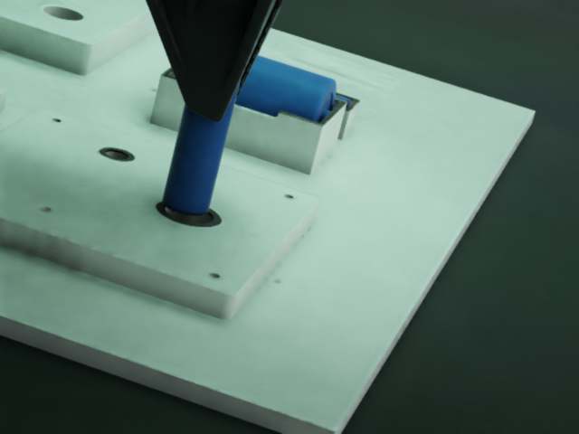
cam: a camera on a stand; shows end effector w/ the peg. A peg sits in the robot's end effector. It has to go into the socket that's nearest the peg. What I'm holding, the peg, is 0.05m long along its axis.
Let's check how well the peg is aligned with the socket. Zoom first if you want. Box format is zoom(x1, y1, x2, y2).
zoom(90, 80, 280, 270)
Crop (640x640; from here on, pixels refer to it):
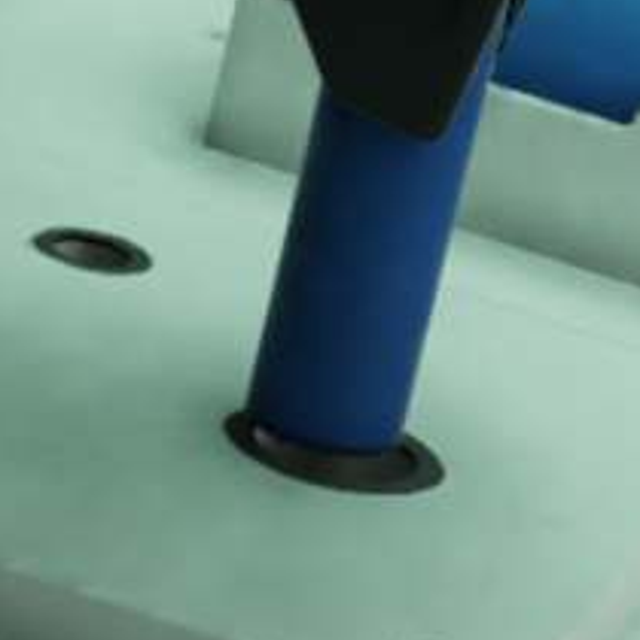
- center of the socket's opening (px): x=336, y=448
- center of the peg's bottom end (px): x=321, y=426
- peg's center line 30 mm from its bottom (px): x=388, y=150
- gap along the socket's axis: 1.7 mm
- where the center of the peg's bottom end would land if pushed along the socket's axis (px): x=318, y=442
